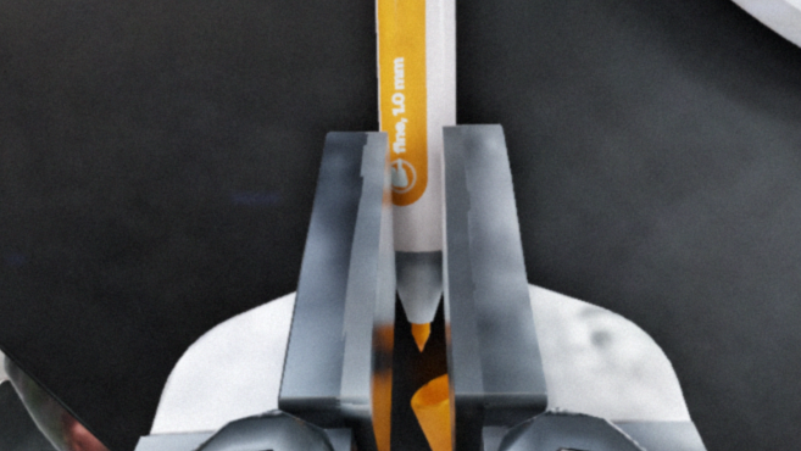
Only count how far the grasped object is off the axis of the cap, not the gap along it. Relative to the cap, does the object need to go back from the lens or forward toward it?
Back from the lens, 3.3 mm.
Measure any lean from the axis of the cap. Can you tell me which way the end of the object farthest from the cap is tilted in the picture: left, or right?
Right
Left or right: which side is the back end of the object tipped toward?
Right
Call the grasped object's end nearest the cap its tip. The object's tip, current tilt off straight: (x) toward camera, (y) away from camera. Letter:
y
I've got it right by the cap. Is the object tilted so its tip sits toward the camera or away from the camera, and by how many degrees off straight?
Tip away from the camera, 4°
